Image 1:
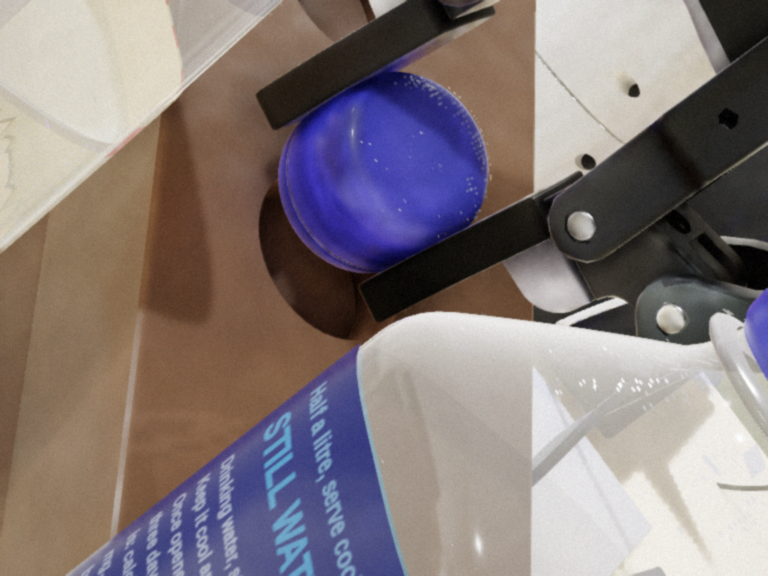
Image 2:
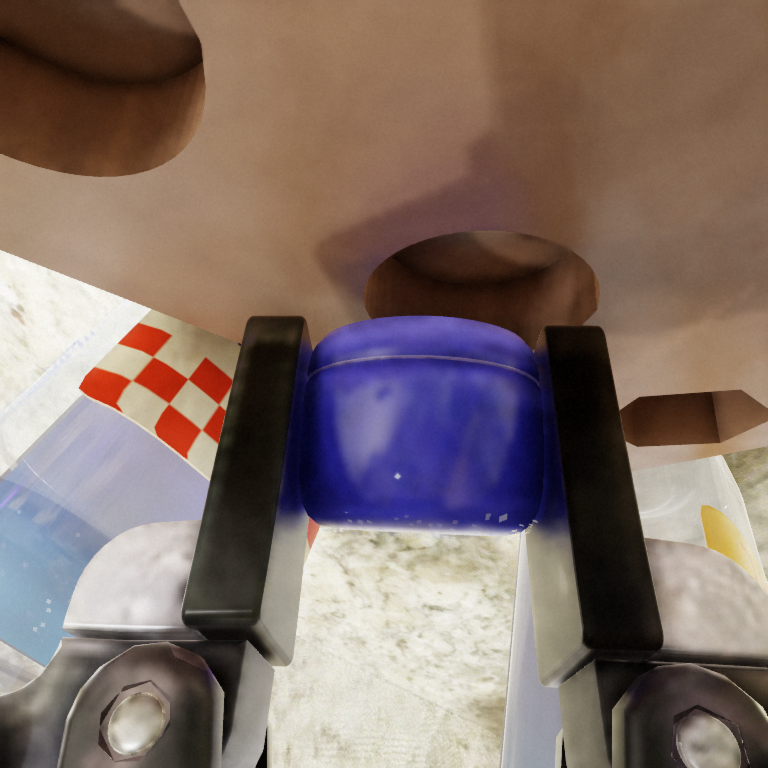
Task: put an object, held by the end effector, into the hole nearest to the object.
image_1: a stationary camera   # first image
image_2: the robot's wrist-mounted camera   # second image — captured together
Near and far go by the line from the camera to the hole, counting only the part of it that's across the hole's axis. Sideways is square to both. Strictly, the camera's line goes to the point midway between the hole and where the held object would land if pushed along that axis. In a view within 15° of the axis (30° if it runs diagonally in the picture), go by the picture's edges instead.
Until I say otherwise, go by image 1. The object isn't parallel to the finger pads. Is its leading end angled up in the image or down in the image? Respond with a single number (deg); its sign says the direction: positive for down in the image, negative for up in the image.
0
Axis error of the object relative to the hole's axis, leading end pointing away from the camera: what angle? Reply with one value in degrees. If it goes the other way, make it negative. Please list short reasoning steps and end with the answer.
Leading end at (349, 193)
20 mm back along its center line: (412, 156)
If it were straight, that would be at (426, 147)
The difference has a component of 14.4 px closer to the camera
At about 4.06 px/mm, that's 14.4 / 4.06 = 3.5 mm
Its rear end leans asin(3.5 / 20) = 10° that way, so its leading end points farther from the camera
Answer: 10
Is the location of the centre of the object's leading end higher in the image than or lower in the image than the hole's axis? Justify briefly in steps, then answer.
Leading end at (349, 193), hole at (334, 253)
Gap along the axis ≈ 8.5 mm
Pushed straight in, it lands at (318, 212)
Its miss has a component of 43.4 px up in the image
Scale that way ≈ 5.8 px/mm
Offset = 43.4 / 5.8 = 7.5 mm
Answer: Higher
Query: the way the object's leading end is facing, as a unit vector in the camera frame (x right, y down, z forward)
[-0.53, 0.26, 0.81]
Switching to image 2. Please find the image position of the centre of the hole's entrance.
(478, 305)
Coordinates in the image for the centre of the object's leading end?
(422, 351)
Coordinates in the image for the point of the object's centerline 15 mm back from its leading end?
(419, 465)
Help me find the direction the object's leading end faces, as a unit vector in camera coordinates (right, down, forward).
[0.04, -0.97, 0.25]
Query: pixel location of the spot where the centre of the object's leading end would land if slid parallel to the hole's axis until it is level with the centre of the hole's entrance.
(425, 297)
